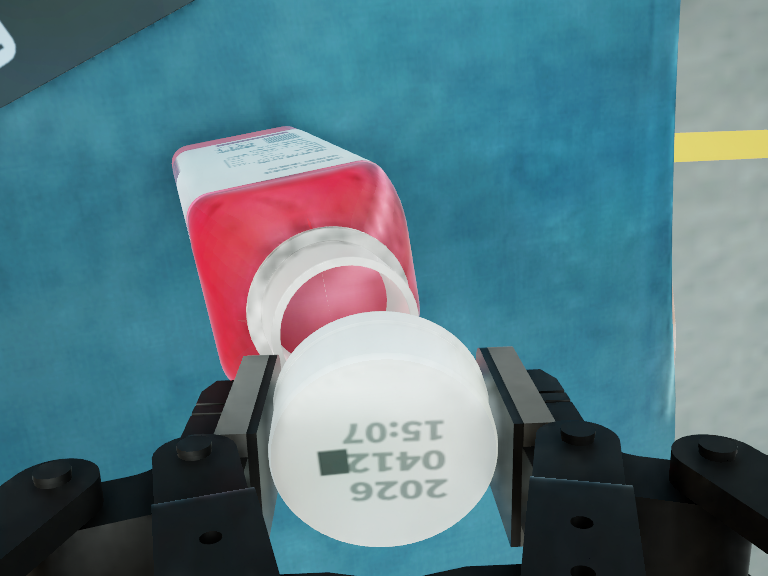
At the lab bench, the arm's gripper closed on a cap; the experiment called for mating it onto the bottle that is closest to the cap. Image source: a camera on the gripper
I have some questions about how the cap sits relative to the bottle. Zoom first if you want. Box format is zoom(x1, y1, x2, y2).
zoom(140, 100, 610, 570)
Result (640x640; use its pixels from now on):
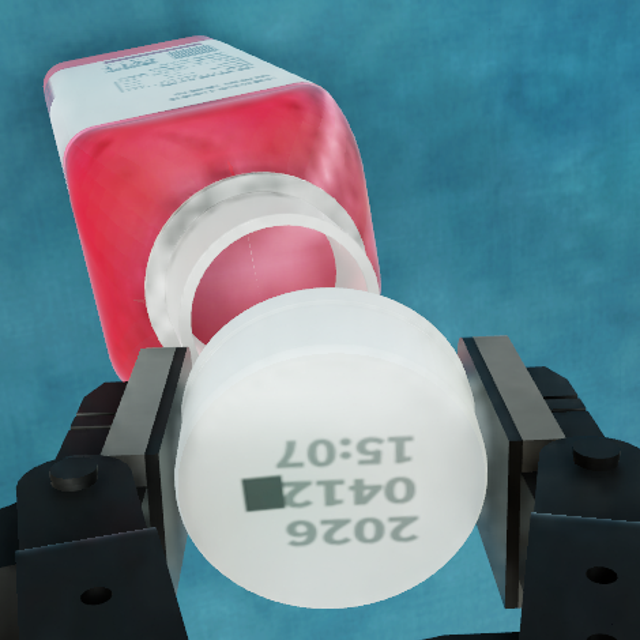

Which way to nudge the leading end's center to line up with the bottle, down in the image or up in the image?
Up

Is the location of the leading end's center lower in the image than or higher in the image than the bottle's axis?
Lower
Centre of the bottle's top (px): [282, 314]
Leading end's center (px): [327, 417]
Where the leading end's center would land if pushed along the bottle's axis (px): [278, 344]

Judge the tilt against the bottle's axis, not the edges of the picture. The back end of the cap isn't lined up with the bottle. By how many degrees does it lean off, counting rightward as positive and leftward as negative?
-14°

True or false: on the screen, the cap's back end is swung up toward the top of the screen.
False

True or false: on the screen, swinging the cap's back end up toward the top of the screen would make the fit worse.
False

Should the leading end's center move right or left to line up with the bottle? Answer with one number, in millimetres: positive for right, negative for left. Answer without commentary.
1
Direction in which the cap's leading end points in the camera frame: [-0.04, -0.40, 0.91]
